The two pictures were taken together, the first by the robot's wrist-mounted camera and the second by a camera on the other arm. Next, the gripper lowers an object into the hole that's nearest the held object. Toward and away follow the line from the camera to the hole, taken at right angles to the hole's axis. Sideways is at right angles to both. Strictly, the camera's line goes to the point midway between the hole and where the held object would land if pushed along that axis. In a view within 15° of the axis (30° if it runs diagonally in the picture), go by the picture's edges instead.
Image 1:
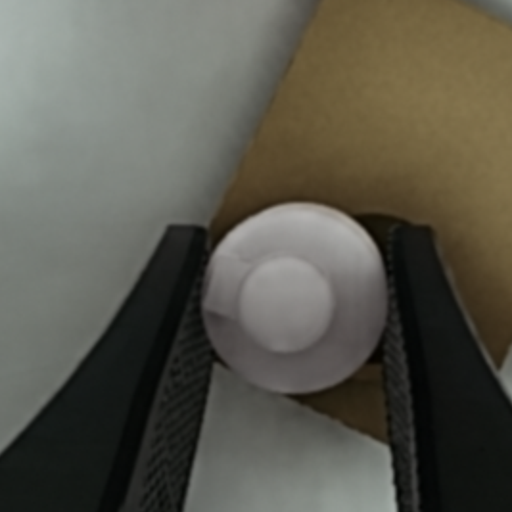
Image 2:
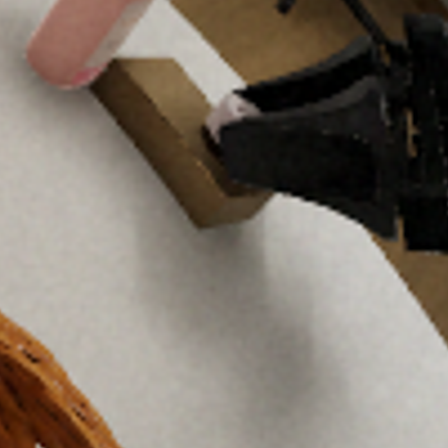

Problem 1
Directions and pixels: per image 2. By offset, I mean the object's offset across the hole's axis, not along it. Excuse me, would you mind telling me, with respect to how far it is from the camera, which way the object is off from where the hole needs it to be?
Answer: Too near the camera
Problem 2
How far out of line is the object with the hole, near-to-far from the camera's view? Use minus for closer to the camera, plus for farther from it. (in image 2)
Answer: -11 mm
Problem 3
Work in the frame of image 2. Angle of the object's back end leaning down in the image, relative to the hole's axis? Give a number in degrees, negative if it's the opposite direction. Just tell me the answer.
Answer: -1
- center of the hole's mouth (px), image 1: (371, 296)
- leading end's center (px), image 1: (301, 287)
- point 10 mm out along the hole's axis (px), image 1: (371, 307)
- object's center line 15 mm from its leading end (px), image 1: (293, 302)
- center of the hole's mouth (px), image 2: (224, 152)
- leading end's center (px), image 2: (230, 142)
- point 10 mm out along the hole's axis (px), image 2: (238, 137)
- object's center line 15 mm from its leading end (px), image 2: (251, 118)
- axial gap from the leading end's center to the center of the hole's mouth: 10 mm
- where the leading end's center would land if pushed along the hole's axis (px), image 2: (216, 157)
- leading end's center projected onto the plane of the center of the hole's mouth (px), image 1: (306, 278)
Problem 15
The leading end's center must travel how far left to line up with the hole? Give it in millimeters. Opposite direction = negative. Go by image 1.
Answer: -10
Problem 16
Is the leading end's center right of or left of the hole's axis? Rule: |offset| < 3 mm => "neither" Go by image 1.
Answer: left
